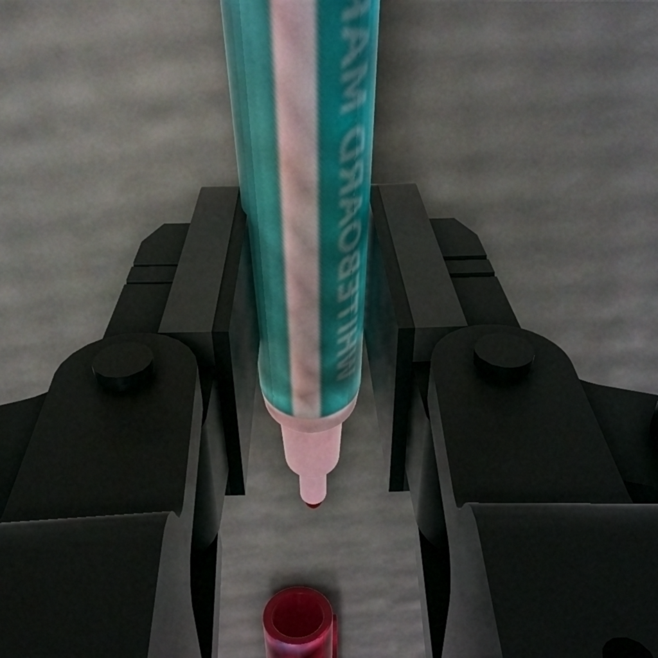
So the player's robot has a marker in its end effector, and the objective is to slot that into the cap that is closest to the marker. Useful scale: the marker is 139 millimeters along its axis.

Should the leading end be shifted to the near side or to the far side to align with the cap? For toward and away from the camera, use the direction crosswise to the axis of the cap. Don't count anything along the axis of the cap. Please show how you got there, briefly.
Leading end at (313, 504), cap at (297, 613)
Gap along the axis ≈ 30.3 mm
Pushed straight in, it lands at (316, 603)
Its miss has a component of 9.2 px to the far side
Scale that way ≈ 3.73 px/mm
Offset = 9.2 / 3.73 = 2.5 mm
Answer: Near side

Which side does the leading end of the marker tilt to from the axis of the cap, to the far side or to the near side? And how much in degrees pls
Far side, 17°

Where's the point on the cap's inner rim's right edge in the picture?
(323, 612)

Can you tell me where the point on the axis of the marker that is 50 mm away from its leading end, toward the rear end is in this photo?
(309, 344)

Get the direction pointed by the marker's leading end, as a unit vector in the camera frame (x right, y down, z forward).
[0.00, 0.67, 0.74]

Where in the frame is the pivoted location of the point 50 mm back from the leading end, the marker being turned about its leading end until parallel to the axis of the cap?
(307, 286)

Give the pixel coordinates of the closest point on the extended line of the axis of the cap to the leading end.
(292, 514)
